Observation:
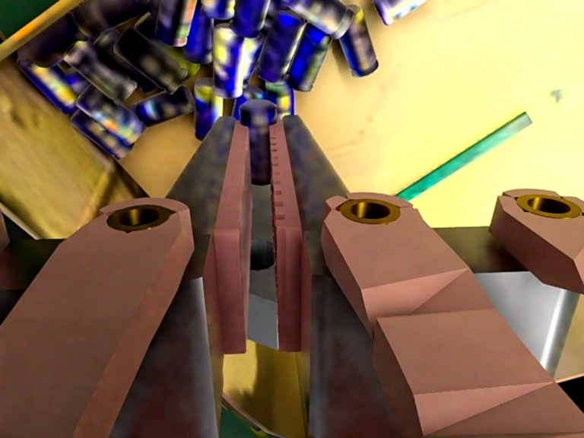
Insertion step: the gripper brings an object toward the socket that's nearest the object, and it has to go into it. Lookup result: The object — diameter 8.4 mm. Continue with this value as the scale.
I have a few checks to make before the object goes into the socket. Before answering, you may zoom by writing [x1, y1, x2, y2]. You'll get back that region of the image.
[110, 40, 410, 340]
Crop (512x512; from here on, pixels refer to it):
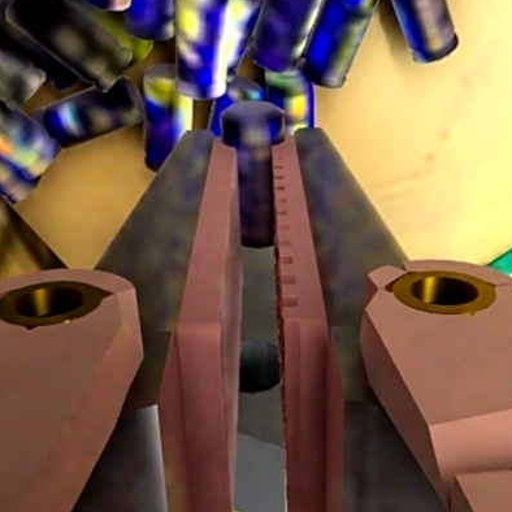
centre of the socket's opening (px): (251, 365)
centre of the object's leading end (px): (258, 237)
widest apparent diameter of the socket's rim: 74 px
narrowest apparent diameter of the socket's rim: 53 px
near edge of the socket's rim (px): (252, 393)
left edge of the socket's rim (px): (214, 367)
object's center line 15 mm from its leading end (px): (253, 134)
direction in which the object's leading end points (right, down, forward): [0.01, 0.85, 0.53]

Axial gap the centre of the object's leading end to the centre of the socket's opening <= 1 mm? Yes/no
no
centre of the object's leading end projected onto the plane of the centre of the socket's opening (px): (264, 371)

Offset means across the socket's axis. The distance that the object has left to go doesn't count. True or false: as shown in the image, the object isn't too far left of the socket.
True

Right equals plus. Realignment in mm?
-1.9 mm

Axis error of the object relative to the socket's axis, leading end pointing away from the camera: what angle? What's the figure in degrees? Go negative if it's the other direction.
-10

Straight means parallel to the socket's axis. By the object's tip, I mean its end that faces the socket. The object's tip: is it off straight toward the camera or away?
Toward, by 10°.

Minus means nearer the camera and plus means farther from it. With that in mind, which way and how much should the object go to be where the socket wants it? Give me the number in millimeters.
+1.6 mm
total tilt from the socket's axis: 10°
